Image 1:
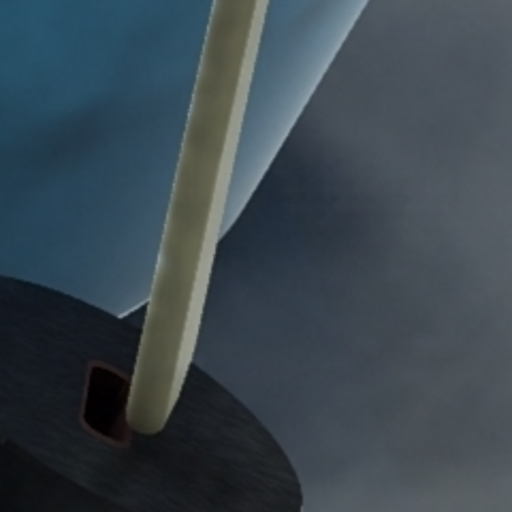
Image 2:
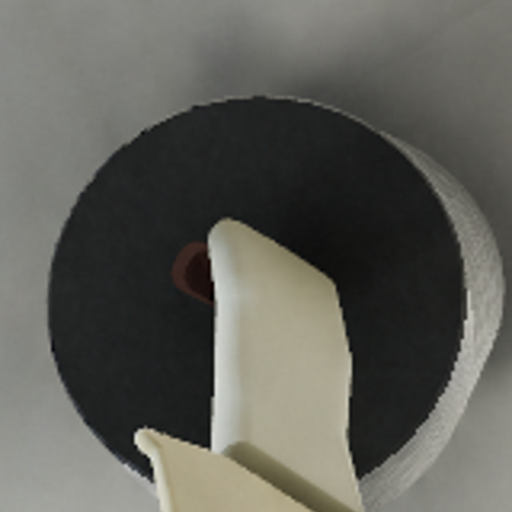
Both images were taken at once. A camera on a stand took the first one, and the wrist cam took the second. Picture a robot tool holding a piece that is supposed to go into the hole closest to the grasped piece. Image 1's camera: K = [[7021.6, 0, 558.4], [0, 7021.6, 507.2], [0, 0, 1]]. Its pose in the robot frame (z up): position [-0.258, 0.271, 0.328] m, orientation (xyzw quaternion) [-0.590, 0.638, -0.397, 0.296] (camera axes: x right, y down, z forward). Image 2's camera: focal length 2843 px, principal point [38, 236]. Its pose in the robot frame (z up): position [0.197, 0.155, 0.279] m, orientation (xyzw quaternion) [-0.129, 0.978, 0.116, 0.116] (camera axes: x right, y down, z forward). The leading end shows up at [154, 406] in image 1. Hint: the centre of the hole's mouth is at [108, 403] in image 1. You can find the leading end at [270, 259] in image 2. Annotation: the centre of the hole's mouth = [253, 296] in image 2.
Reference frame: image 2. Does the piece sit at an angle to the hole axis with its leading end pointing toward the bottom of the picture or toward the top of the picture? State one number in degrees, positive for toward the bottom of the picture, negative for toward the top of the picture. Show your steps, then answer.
Leading end at [270, 259]
50 mm back along its center line: [309, 401]
If it were straight, that would be at [196, 93]
The difference has a component of 295.4 px toward the bottom of the picture
At about 14.31 px/mm, that's 295.4 / 14.31 = 20.6 mm
Its back end leans asin(20.6 / 50) = 24° that way, so its leading end points toward the top of the picture
So: -24

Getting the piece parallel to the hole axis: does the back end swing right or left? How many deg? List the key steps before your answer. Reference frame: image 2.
Leading end at [270, 259]
50 mm back along its center line: [309, 401]
If it were straight, that would be at [196, 93]
The difference has a component of 100.5 px right
At about 14.68 px/mm, that's 100.5 / 14.68 = 6.8 mm
Its back end leans asin(6.8 / 50) = 8° that way, so its leading end points left
So: Left, 8°

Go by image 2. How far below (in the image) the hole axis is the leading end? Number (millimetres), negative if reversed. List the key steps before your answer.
Leading end at [270, 259], hole at [253, 296]
Gap along the axis ≈ 1.7 mm
Pushed straight in, it lands at [272, 263]
Its miss has a component of 31.9 px toward the top of the picture
Scale that way ≈ 11.41 px/mm
Offset = 31.9 / 11.41 = 2.8 mm
So: -2.8

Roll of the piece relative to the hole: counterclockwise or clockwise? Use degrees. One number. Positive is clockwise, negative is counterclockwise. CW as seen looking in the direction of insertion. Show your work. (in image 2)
Across its leading end, its midline runs from [260, 274] to [280, 243]
Matched to the hole, that would run from [262, 275] to [279, 242]
So it's rolled about 6° clockwise
So: 6

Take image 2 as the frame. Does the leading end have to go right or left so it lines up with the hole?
Left
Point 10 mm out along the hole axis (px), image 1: [168, 303]
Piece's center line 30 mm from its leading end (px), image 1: [213, 123]
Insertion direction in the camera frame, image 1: [-0.50, 0.79, 0.35]
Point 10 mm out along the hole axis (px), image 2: [240, 270]
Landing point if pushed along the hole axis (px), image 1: [144, 423]
